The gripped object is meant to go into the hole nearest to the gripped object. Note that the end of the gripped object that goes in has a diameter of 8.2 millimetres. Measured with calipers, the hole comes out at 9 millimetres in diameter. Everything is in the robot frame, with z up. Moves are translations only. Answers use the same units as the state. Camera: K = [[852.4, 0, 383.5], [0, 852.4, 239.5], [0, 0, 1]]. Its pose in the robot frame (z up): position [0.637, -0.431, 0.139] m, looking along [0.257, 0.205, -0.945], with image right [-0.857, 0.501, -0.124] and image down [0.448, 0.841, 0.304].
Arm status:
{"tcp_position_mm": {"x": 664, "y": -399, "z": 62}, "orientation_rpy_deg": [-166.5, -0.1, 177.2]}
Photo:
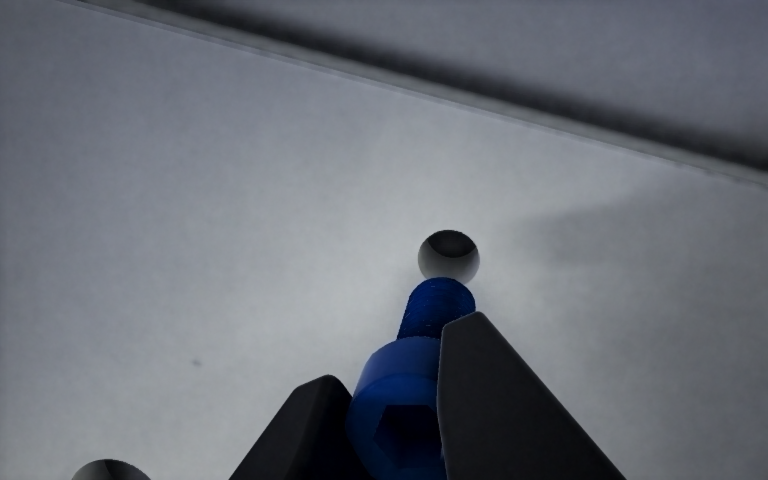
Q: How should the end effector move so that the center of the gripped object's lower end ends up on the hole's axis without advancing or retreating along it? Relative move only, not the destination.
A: {"x": 1, "y": 1, "z": 0}

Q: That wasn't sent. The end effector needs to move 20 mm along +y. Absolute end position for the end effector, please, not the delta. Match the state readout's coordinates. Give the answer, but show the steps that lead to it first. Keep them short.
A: Now at {"x": 664, "y": -399, "z": 62}
Move by {"x": 0, "y": 20, "z": 0}
x: 664 + 0 = 664
y: -399 + 20 = -379
z: 62 + 0 = 62
Final answer: {"x": 664, "y": -379, "z": 62}
